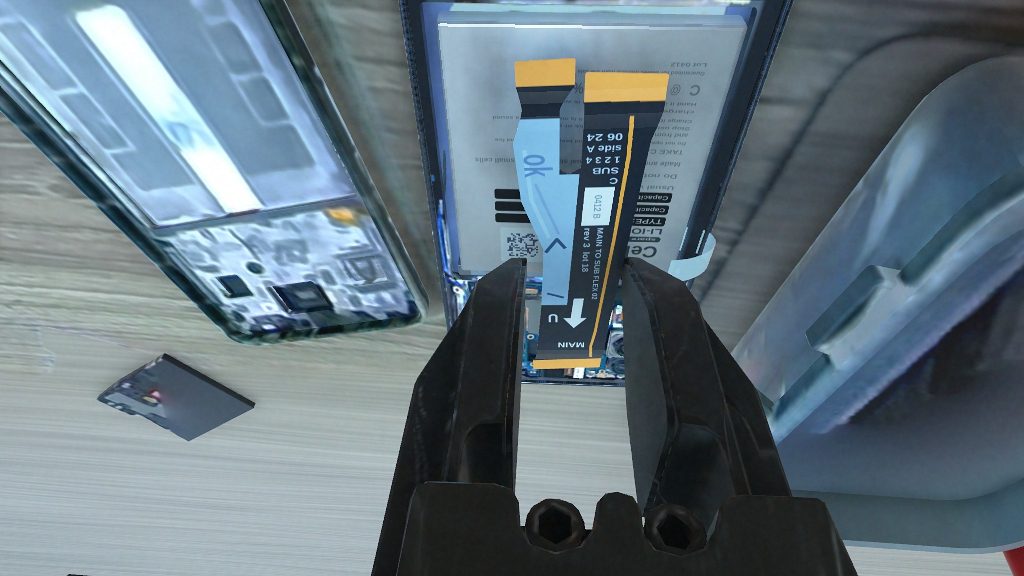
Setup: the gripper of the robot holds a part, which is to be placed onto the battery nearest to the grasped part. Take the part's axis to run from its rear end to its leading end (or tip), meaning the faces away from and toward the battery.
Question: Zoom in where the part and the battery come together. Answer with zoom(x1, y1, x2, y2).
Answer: zoom(320, 0, 870, 550)
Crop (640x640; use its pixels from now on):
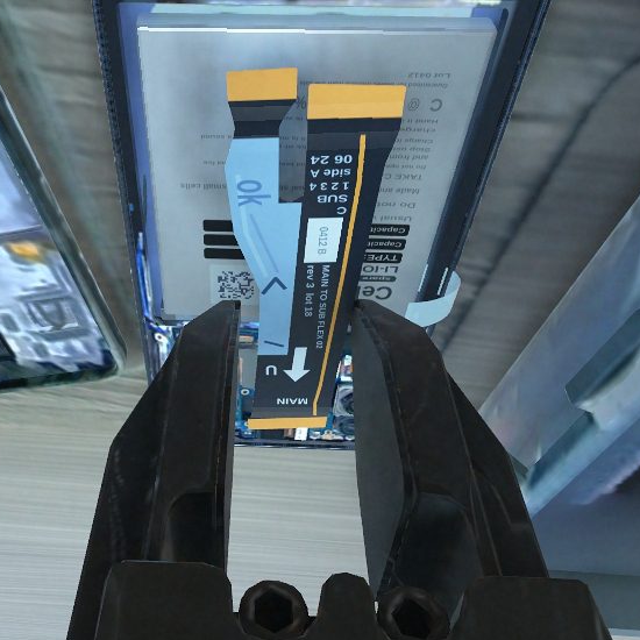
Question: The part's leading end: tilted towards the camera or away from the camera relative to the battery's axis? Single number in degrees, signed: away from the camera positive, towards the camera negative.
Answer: -3
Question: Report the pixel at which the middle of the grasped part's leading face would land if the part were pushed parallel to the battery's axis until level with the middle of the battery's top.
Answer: (300, 226)
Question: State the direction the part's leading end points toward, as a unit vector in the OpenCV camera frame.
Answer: [0.04, -0.78, 0.62]
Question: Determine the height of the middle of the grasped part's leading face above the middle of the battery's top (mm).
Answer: 22 mm
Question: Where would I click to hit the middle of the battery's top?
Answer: (298, 200)
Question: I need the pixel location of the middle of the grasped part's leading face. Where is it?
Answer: (304, 300)
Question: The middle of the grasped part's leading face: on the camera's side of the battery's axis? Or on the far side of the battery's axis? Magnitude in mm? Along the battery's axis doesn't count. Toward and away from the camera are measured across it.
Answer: far side, 7 mm
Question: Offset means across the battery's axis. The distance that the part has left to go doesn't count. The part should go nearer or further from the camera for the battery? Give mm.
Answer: Nearer, 7 mm.
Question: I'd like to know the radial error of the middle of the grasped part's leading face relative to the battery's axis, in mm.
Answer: 7 mm
